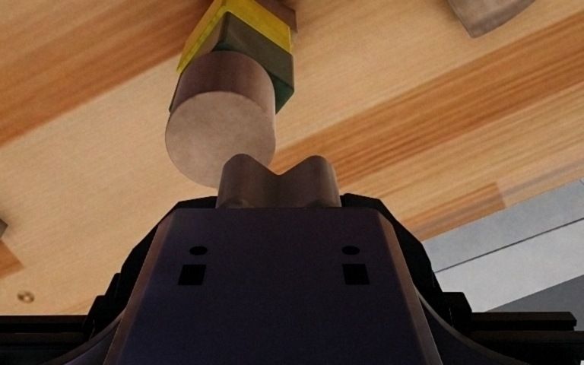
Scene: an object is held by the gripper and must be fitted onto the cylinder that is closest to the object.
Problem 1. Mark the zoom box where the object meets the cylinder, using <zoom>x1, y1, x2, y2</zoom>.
<zoom>70, 30, 400, 360</zoom>
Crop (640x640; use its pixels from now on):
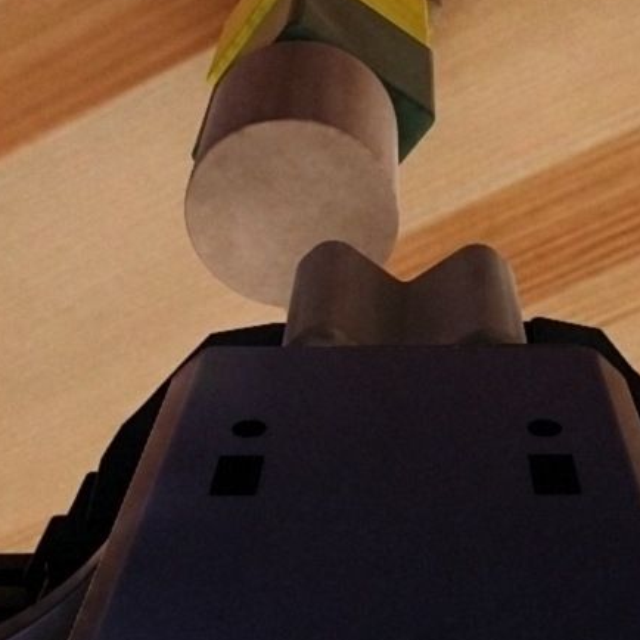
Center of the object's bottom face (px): (403, 340)
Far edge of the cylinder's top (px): (286, 310)
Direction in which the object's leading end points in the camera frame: [-0.02, -0.41, 0.91]
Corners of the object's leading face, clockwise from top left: (295, 238), (516, 243), (503, 436), (296, 432)
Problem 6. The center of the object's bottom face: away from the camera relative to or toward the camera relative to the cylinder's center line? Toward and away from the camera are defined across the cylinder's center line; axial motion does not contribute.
Away
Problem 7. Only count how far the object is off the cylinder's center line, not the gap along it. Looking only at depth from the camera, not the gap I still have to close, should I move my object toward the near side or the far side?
Toward the near side.
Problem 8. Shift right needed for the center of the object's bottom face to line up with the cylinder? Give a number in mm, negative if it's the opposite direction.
-15
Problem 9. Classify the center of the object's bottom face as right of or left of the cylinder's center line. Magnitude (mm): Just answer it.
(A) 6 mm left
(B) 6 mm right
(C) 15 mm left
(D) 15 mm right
D
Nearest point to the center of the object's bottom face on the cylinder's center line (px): (278, 304)
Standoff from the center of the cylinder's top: 22 mm
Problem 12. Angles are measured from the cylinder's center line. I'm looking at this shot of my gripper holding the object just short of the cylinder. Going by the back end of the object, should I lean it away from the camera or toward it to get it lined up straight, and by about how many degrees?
Away from the camera, 7°
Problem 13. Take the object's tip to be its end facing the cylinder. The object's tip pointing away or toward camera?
away
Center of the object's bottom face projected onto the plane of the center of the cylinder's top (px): (403, 252)
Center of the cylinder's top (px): (291, 218)
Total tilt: 7°
